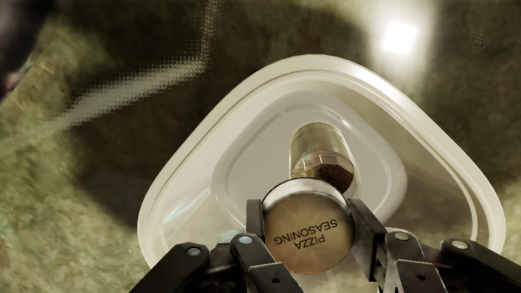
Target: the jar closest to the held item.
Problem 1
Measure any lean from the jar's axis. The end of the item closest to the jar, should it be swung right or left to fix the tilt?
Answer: It should be swung right.
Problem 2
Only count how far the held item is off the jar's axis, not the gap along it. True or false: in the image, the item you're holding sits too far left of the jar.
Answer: True
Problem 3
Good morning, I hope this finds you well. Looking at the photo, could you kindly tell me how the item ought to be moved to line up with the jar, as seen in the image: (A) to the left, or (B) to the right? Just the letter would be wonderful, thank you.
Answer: B
